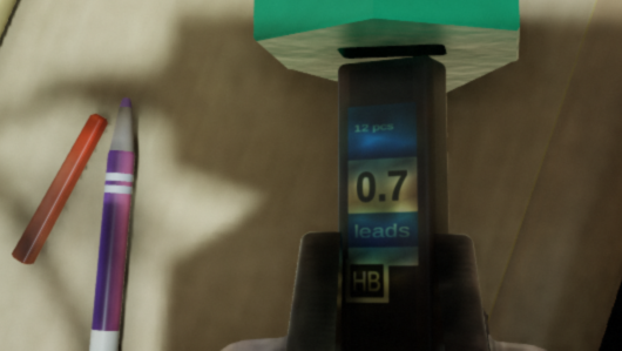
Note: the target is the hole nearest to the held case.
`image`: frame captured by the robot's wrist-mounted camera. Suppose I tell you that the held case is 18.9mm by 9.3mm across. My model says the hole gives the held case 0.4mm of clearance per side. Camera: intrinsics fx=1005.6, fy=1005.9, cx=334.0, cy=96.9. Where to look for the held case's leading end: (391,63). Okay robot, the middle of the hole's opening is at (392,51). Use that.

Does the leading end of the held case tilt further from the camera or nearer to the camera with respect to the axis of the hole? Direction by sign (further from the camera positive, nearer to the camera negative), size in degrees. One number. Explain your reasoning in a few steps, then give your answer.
If it were straight, the held case would be seen about 79° from end-on
It's seen about 78° from end-on
Its tail end leans 79 - 78 = 1° nearer to the camera, so its leading end points further from the camera
=> 1
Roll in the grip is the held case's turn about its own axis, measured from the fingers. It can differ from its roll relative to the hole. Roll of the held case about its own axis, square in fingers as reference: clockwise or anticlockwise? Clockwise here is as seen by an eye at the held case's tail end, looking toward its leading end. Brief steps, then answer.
Across its leading end, its midline runs from (346,67) to (439,58)
Square in the fingers, that would run from (340,63) to (442,62)
So it's rolled about 24° anticlockwise
=> anticlockwise
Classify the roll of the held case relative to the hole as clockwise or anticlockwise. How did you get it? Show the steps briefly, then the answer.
Across its leading end, its midline runs from (346,67) to (439,58)
Matched to the hole, that would run from (341,64) to (442,61)
So it's rolled about 17° anticlockwise
=> anticlockwise
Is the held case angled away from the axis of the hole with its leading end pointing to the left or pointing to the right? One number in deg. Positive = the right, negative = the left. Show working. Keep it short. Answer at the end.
Leading end at (391,63)
50 mm back along its center line: (394,339)
If it were straight, that would be at (394,339)
The difference has a component of 0.3 px to the left
At about 5.64 px/mm, that's 0.3 / 5.64 = 0.1 mm
Its tail end leans asin(0.1 / 50) = 0° that way
=> 0
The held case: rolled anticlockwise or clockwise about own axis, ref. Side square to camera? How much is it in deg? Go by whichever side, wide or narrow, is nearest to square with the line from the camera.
23 degrees anticlockwise
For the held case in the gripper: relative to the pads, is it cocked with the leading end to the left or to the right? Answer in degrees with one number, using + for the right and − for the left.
-1
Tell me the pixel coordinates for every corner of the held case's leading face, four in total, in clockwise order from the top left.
(335,63), (430,53), (448,63), (356,72)
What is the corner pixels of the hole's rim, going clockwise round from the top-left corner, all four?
(335,47), (443,43), (447,55), (344,58)
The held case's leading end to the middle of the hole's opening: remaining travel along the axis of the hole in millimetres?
2.2 mm
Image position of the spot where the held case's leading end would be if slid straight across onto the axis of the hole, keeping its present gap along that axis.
(392,63)
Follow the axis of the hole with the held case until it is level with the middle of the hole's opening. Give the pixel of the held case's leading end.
(391,51)
